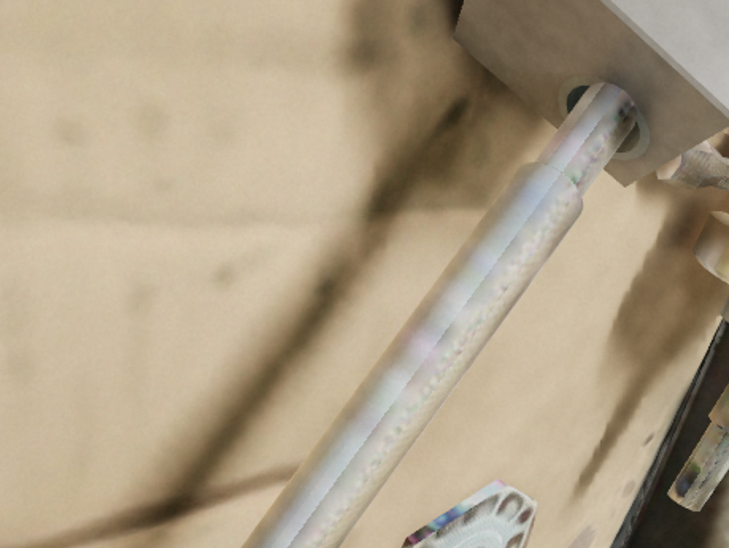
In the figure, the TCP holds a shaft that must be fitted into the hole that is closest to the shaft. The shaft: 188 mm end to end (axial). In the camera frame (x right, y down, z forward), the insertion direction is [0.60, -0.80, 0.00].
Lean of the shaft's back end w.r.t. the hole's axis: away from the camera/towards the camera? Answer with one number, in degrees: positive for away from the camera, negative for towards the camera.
-1
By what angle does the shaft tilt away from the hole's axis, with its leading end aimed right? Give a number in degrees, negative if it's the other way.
-1
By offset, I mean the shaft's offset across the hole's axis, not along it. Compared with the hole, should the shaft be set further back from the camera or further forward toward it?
Further back
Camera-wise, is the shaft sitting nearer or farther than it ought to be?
nearer
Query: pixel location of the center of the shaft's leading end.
(610, 107)
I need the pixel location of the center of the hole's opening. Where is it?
(602, 120)
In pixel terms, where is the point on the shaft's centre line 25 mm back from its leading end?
(516, 238)
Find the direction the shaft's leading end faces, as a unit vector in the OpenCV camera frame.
[0.58, -0.81, 0.02]
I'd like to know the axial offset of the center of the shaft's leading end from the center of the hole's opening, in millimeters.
0.8
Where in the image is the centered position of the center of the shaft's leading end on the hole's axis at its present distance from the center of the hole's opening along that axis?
(599, 124)
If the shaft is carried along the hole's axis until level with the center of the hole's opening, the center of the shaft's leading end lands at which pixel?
(613, 103)
